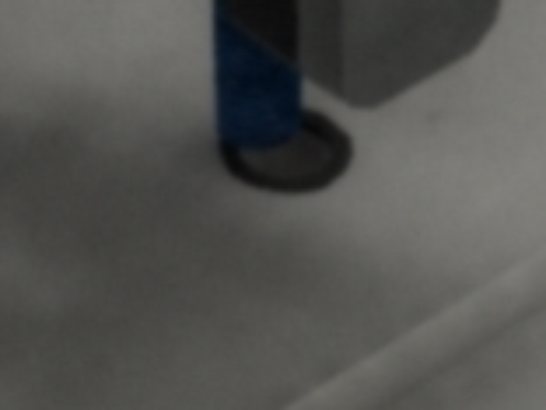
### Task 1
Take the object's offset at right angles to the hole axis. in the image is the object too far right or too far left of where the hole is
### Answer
too far left
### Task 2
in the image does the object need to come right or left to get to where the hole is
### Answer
right
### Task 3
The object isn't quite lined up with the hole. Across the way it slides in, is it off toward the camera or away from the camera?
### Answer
away
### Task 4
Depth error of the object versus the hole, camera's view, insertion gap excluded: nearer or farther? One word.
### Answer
farther
